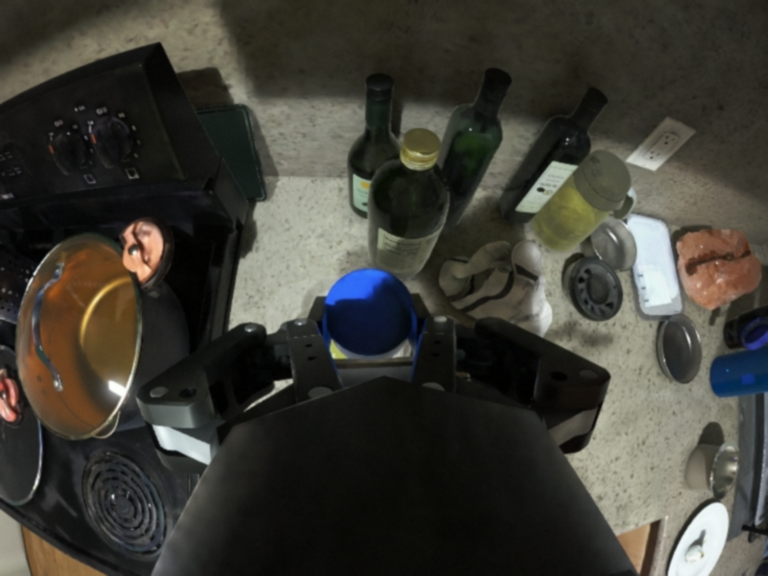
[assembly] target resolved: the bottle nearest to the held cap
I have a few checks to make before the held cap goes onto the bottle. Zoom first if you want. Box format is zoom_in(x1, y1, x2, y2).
zoom_in(290, 200, 530, 440)
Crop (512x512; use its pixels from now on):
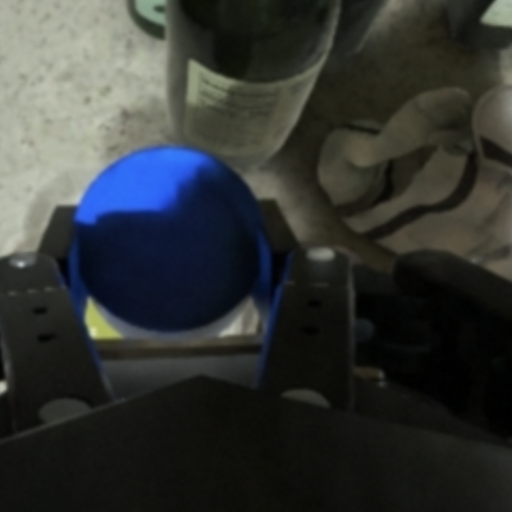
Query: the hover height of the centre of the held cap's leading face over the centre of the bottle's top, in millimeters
22.2 mm
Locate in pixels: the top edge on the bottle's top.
(88, 167)
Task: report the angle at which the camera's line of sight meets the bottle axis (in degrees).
15°
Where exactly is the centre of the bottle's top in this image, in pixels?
(85, 228)
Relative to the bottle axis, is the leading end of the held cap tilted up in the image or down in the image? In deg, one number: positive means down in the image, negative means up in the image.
4
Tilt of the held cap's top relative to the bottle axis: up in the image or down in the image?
up
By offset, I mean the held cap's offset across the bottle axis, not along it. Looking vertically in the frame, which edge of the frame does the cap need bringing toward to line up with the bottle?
The top edge
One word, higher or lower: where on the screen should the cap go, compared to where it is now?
higher
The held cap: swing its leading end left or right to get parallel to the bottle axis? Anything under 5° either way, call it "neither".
neither
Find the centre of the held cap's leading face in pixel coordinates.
(169, 266)
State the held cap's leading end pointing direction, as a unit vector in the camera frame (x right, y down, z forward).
[-0.04, 0.36, 0.93]
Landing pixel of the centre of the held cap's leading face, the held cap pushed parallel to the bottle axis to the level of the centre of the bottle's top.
(168, 282)
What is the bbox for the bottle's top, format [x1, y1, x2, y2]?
[23, 168, 149, 291]
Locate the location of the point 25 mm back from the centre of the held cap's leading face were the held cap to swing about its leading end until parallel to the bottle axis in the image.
(171, 244)
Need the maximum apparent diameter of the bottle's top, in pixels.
128 px
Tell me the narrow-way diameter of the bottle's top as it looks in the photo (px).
123 px
